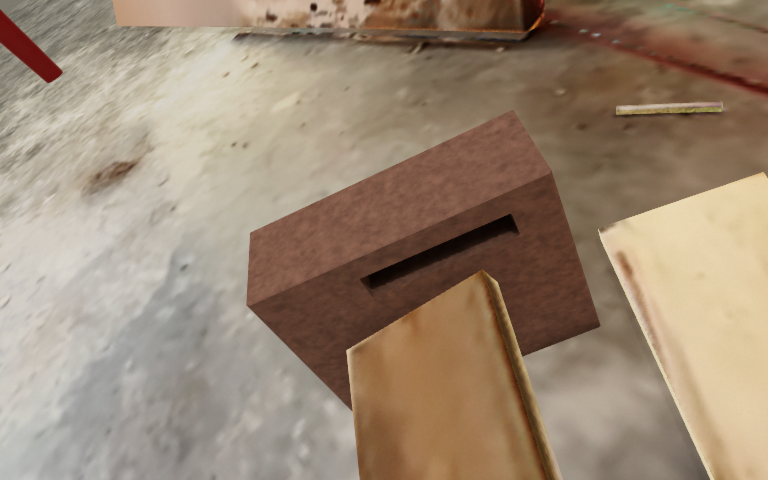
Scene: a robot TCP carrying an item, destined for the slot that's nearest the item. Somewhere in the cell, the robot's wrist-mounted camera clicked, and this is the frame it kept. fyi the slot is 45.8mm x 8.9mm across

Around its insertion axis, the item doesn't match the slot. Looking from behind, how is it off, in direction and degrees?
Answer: Counter-clockwise by 16°
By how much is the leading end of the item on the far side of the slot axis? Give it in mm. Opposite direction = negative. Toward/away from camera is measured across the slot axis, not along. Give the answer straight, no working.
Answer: 1.5
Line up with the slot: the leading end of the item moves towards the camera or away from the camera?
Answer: Towards
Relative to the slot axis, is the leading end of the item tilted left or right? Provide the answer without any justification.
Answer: Right
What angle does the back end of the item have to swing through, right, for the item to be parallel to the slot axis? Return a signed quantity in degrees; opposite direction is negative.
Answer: 2
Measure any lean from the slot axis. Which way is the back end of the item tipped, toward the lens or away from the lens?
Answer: Away from the lens
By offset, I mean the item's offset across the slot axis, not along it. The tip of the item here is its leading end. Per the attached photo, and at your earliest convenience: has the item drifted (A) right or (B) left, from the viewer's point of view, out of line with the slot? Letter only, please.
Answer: B
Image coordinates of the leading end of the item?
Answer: (418, 316)
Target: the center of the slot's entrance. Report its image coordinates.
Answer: (439, 257)
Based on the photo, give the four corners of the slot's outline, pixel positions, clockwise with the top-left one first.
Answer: (359, 279), (511, 213), (520, 234), (372, 297)
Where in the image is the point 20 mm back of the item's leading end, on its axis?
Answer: (431, 383)
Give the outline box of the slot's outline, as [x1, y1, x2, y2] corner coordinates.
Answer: [359, 213, 520, 297]
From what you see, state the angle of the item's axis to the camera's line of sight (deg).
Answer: 52
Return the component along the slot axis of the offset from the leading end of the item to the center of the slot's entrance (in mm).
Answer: 17.5
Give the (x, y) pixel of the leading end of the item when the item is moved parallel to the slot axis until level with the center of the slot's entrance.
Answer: (406, 269)
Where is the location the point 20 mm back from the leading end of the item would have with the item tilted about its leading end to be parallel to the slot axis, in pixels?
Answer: (433, 380)
